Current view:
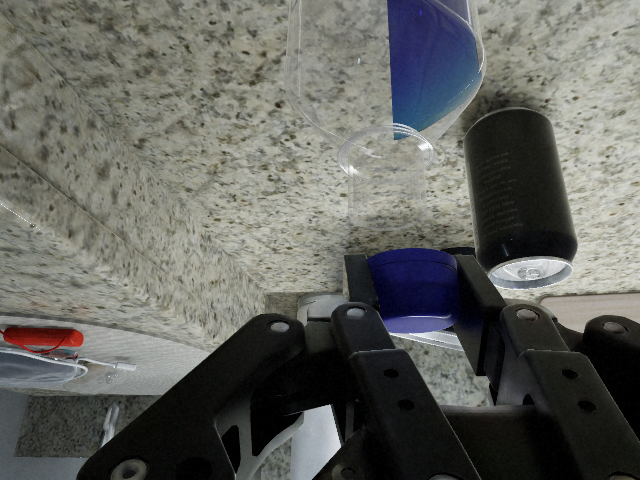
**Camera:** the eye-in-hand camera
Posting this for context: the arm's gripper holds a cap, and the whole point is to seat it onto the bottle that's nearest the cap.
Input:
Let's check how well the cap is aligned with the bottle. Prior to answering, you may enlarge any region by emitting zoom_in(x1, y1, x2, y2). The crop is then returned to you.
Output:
zoom_in(300, 130, 520, 350)
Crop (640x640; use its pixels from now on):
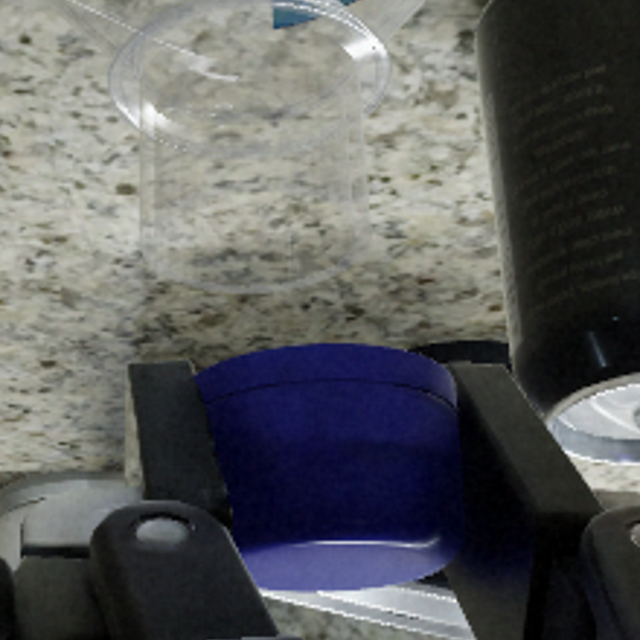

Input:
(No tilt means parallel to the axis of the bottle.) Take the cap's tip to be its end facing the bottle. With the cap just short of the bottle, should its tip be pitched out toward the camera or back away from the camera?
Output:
Back away from the camera

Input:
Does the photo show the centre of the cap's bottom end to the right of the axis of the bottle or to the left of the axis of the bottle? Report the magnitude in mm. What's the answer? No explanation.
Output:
6 mm right

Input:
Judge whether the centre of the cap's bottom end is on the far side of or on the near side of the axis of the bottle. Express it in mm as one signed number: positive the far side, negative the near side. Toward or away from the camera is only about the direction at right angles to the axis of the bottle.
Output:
10

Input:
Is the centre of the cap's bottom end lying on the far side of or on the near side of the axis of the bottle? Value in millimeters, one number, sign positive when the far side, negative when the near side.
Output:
10
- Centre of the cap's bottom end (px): (315, 391)
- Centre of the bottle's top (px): (254, 241)
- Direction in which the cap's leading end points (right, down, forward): [0.01, -0.92, 0.38]
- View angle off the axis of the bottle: 61°
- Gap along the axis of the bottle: 14 mm
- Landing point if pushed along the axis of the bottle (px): (308, 278)
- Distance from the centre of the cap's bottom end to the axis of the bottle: 11 mm
